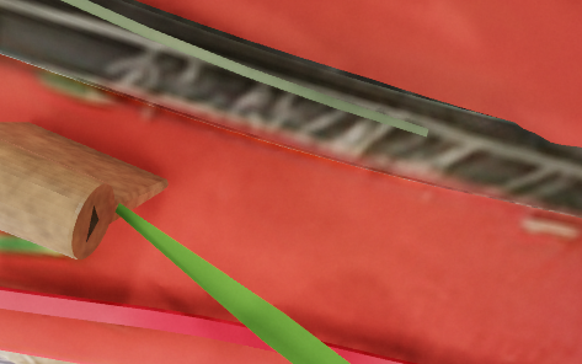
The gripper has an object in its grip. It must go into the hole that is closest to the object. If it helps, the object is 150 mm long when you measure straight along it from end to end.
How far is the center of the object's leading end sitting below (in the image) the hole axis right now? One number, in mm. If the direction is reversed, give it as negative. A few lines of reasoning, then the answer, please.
Leading end at x=117, y=207, hole at x=94, y=222
Gap along the axis ≈ 2.1 mm
Pushed straight in, it lands at x=107, y=202
Its miss has a component of 22.7 px up in the image
Scale that way ≈ 5.33 px/mm
Offset = 22.7 / 5.33 = 4.3 mm
Answer: -4.3

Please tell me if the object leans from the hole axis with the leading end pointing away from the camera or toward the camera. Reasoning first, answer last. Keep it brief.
If it were straight, the object would be seen about 71° from end-on
It's seen about 64° from end-on
Its tail end leans 71 - 64 = 7° toward the camera, so its leading end points away from the camera
Answer: Away

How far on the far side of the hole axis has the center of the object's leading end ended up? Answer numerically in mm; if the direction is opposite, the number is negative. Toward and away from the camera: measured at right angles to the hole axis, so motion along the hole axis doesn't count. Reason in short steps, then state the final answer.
Leading end at x=117, y=207, hole at x=94, y=222
Gap along the axis ≈ 2.1 mm
Pushed straight in, it lands at x=107, y=202
Its miss has a component of 4.7 px away from the camera
Scale that way ≈ 2.1 px/mm
Offset = 4.7 / 2.1 = 2.2 mm
Answer: +2.2
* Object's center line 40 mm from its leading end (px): x=285, y=334
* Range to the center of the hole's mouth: 9.1 cm
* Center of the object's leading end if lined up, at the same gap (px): x=105, y=226
